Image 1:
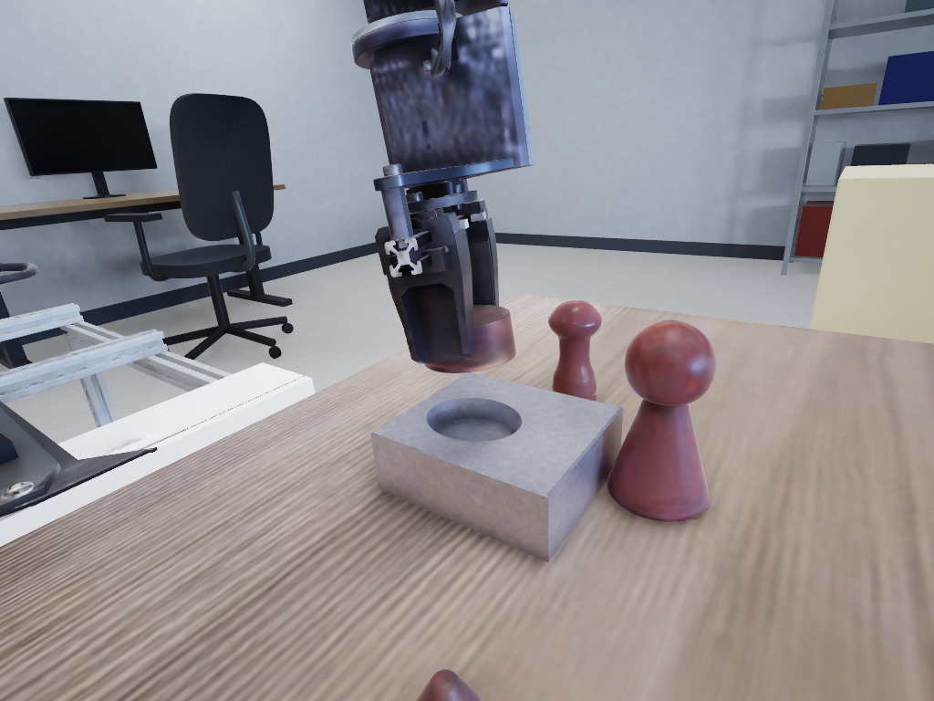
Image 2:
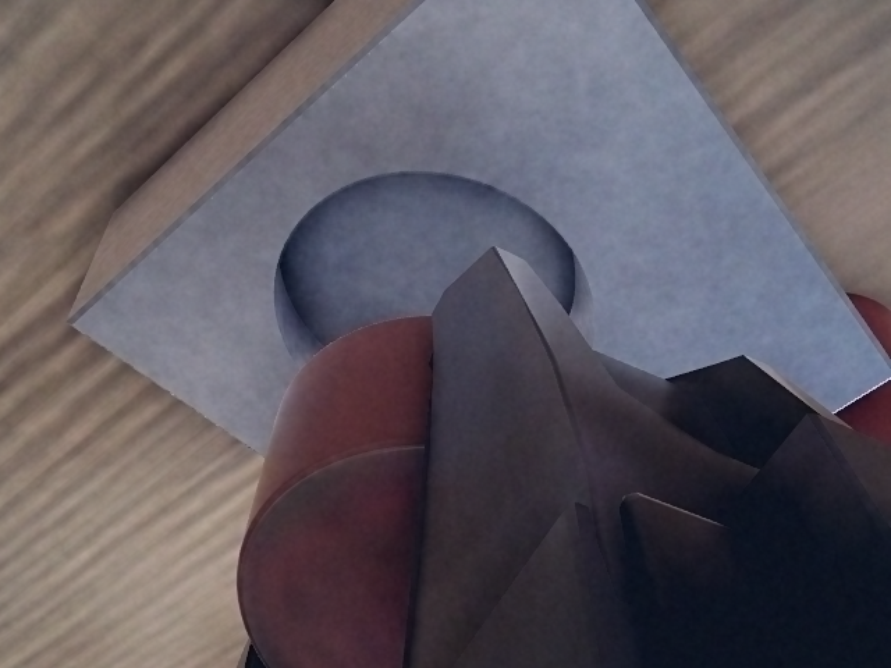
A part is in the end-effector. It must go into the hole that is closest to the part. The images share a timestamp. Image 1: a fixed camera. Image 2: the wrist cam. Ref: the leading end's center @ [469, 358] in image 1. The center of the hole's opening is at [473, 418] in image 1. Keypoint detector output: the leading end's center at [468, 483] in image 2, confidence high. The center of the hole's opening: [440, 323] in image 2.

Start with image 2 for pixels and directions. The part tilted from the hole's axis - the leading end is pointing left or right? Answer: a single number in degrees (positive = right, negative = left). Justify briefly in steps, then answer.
Leading end at [468, 483]
10 mm back along its center line: [473, 559]
If it were straight, that would be at [483, 565]
The difference has a component of 8.1 px left
At about 11.5 px/mm, that's 8.1 / 11.5 = 0.7 mm
Its rear end leans asin(0.7 / 10) = 4° that way, so its leading end points right
Final answer: +4
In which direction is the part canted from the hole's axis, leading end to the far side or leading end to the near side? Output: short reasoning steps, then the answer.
Leading end at [468, 483]
10 mm back along its center line: [473, 559]
If it were straight, that would be at [483, 565]
The difference has a component of 7.2 px to the near side
At about 7.55 px/mm, that's 7.2 / 7.55 = 1.0 mm
Its rear end leans asin(1.0 / 10) = 6° that way, so its leading end points to the far side
Final answer: far side
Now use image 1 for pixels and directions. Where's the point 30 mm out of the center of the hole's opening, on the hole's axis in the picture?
[469, 353]
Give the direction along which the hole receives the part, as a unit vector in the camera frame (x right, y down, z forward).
[0.06, 0.93, 0.36]
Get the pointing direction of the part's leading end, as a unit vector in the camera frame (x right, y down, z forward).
[0.16, 0.94, 0.30]
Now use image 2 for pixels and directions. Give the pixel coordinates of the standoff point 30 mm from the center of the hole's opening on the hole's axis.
[472, 502]
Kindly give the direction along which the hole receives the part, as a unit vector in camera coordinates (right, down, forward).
[-0.11, -0.58, 0.81]
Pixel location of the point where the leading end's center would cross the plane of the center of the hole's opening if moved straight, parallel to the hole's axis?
[439, 321]
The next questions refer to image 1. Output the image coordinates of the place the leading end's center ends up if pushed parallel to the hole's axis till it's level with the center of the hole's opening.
[473, 417]
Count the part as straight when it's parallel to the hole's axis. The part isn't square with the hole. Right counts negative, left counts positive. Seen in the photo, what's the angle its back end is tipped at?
6°
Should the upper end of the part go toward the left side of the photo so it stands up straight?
No
